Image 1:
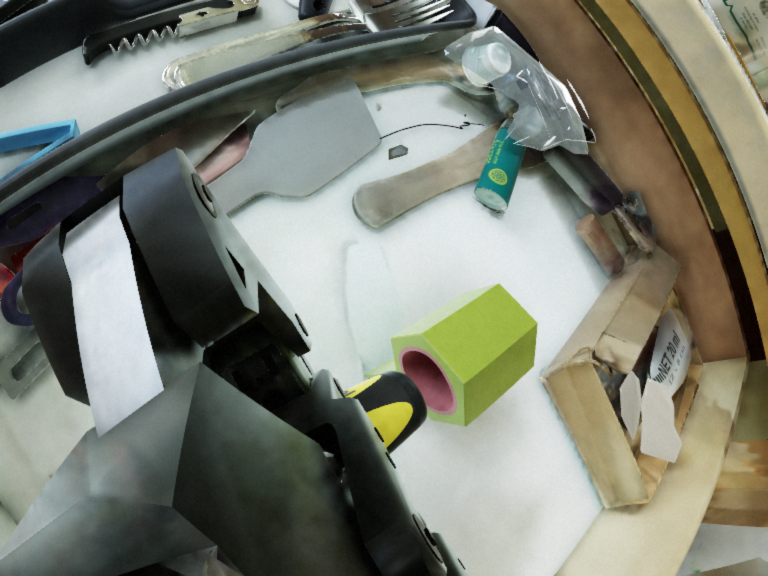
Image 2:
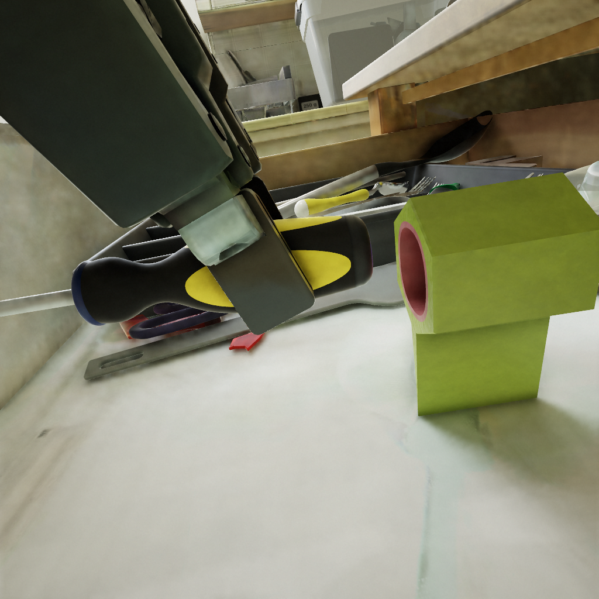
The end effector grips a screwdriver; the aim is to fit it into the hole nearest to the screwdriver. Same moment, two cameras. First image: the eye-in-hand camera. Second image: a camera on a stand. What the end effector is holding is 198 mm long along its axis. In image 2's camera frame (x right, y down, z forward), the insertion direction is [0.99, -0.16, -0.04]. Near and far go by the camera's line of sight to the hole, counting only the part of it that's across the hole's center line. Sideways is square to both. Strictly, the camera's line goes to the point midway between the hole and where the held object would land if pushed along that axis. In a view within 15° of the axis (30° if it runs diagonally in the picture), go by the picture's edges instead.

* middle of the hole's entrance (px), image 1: [426, 381]
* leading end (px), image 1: [412, 391]
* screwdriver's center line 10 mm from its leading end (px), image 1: [390, 406]
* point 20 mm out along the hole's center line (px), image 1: [388, 408]
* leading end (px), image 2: [370, 248]
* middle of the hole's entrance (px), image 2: [411, 271]
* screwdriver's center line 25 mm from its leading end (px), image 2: [295, 260]
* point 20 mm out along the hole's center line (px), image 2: [351, 281]
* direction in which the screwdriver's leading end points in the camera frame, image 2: [0.99, -0.16, -0.05]
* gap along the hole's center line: 12 mm
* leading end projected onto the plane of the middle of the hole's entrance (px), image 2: [407, 242]
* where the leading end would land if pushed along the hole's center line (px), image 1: [436, 374]
